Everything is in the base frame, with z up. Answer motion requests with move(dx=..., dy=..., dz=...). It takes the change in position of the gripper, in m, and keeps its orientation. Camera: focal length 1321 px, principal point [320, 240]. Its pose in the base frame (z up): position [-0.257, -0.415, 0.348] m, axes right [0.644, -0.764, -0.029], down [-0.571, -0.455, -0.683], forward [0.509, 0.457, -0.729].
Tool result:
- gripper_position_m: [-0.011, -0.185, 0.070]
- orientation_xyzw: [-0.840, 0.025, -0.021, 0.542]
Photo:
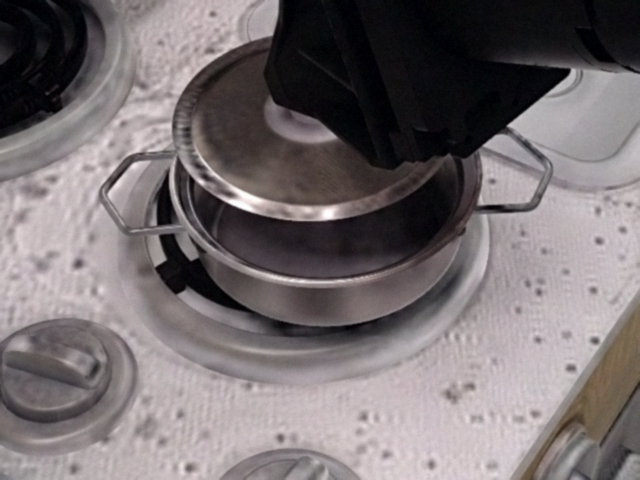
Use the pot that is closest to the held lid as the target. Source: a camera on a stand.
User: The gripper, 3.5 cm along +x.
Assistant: move(dx=0.035, dy=0.000, dz=0.000)
